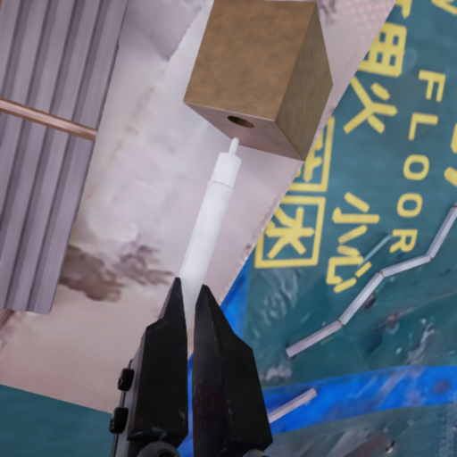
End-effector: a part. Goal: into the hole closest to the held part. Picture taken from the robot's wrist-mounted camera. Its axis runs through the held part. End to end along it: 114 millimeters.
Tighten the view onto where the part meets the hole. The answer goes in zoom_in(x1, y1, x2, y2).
zoom_in(140, 70, 320, 250)
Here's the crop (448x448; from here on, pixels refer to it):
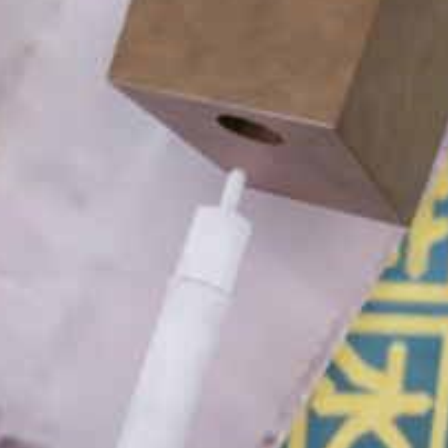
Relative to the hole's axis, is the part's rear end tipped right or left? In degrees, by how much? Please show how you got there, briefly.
Leading end at (239, 169)
30 mm back along its center line: (184, 341)
If it were straight, that would be at (182, 342)
The difference has a component of 1.2 px right
At about 6.03 px/mm, that's 1.2 / 6.03 = 0.2 mm
Its rear end leans asin(0.2 / 30) = 0° that way
Answer: 0°
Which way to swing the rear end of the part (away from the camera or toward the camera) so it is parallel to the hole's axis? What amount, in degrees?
Away, 9°
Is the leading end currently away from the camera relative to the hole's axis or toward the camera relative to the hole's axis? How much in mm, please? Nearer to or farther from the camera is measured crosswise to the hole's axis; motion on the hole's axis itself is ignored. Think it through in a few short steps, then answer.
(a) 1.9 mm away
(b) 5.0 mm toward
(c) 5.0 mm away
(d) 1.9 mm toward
Leading end at (239, 169), hole at (250, 130)
Gap along the axis ≈ 7.7 mm
Pushed straight in, it lands at (255, 124)
Its miss has a component of 7.4 px toward the camera
Scale that way ≈ 1.49 px/mm
Offset = 7.4 / 1.49 = 5.0 mm
Answer: b
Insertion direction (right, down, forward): [0.32, -0.94, -0.10]
